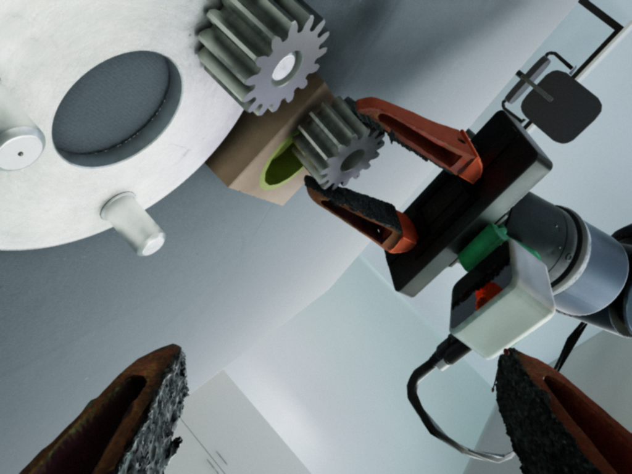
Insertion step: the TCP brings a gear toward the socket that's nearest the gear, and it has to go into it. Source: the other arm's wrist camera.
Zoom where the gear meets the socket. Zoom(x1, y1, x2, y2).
zoom(210, 20, 440, 250)
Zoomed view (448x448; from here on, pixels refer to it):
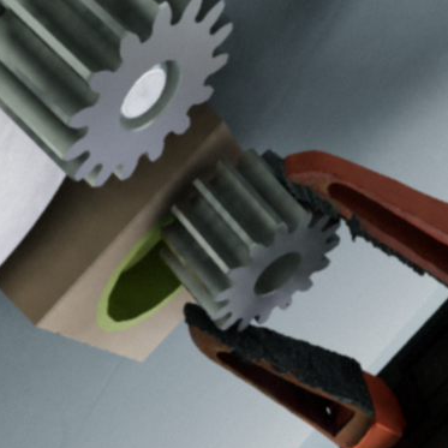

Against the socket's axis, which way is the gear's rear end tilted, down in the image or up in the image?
down

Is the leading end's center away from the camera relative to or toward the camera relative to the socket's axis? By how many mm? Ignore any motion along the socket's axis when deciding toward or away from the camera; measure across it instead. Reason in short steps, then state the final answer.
Leading end at [222, 211], socket at [166, 263]
Gap along the axis ≈ 6.8 mm
Pushed straight in, it lands at [205, 195]
Its miss has a component of 18.1 px toward the camera
Scale that way ≈ 1.28 px/mm
Offset = 18.1 / 1.28 = 14.1 mm
Answer: 14.1 mm toward

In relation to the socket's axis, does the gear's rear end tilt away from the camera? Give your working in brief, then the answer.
Leading end at [222, 211]
20 mm back along its center line: [266, 261]
If it were straight, that would be at [274, 260]
The difference has a component of 3.8 px toward the camera
At about 1.04 px/mm, that's 3.8 / 1.04 = 3.7 mm
Its rear end leans asin(3.7 / 20) = 11° that way, so its leading end points away from the camera
Answer: no
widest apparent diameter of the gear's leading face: 157 px
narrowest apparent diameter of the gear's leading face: 80 px
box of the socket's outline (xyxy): [107, 201, 223, 321]
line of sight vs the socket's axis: 70°
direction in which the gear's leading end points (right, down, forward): [-0.57, -0.74, 0.36]
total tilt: 12°
